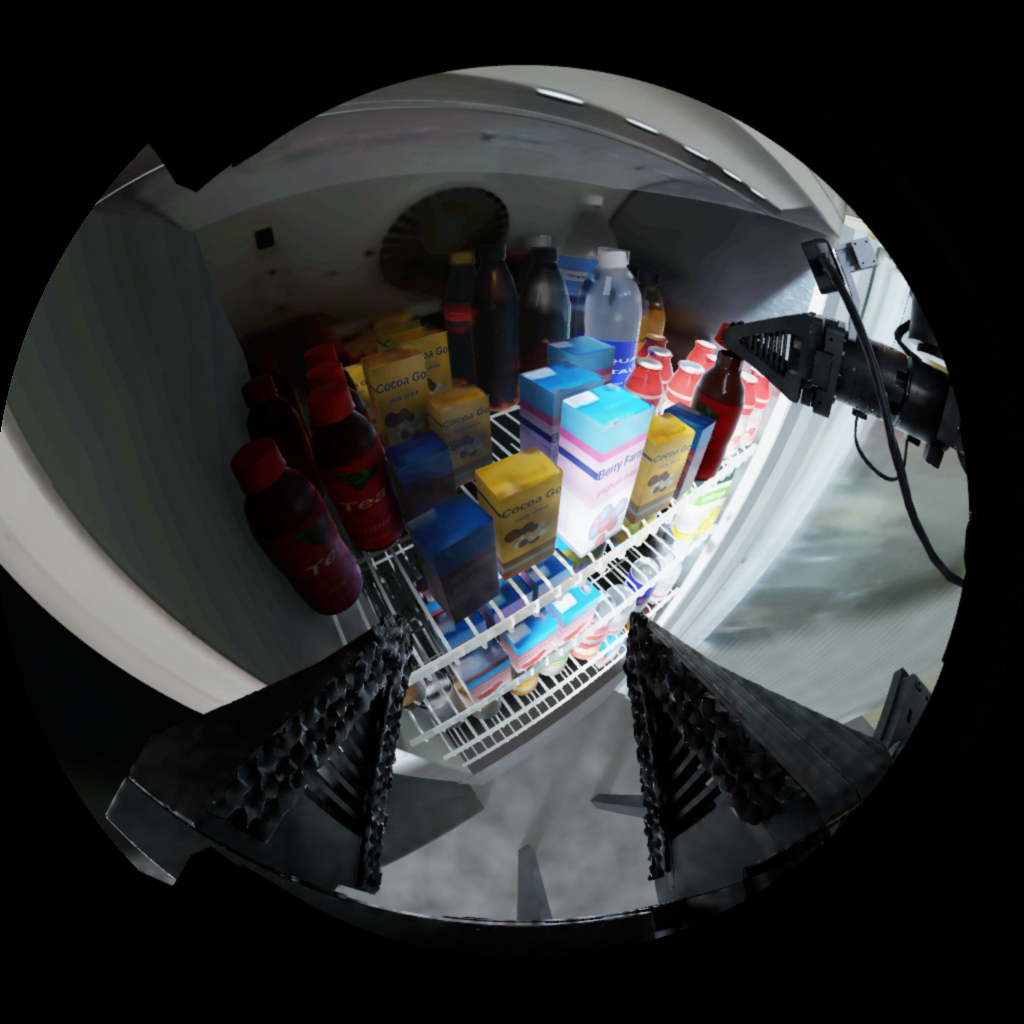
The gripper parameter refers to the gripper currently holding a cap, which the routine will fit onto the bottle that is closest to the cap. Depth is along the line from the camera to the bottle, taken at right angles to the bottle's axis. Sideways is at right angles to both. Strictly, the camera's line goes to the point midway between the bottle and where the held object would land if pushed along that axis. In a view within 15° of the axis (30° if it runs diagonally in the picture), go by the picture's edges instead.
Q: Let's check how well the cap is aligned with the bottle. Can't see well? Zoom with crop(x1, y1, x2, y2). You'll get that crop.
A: crop(670, 300, 770, 400)
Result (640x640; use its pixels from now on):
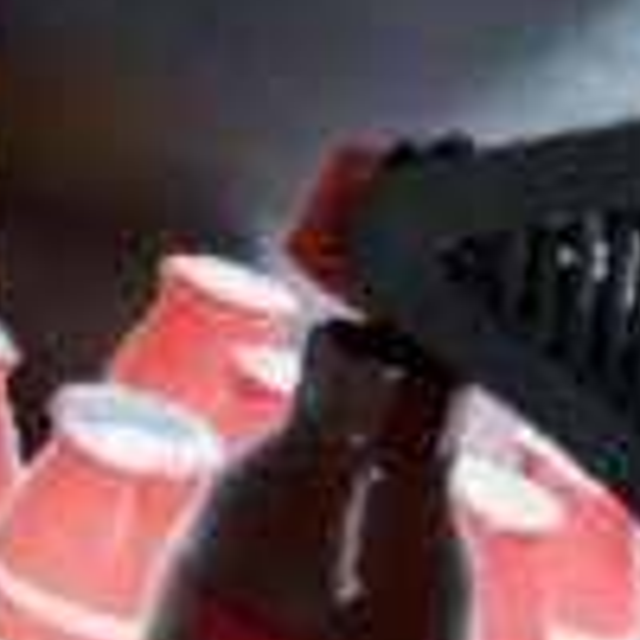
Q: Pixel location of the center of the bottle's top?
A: (392,351)
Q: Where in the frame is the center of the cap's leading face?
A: (381,294)
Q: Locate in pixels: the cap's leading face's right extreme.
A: (479,351)
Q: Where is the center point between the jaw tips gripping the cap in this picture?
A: (375,219)
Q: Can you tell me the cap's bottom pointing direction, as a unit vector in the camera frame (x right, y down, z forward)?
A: [-0.11, 0.59, 0.80]
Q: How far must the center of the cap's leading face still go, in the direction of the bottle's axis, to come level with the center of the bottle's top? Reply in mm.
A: 8 mm
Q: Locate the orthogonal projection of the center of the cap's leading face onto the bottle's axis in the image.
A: (406,298)
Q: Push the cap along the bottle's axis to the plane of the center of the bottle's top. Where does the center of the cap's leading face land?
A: (367,347)
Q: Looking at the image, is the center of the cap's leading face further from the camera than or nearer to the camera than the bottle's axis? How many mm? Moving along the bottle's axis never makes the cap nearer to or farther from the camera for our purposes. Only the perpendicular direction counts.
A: Hard to tell from this view: somewhere between 16 mm nearer and 0 mm. I'd look again from closer, or from another side.
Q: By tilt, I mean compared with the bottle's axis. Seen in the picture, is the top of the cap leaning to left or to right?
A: right
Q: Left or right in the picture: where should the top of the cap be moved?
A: Left
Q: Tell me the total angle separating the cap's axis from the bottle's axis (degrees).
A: 10
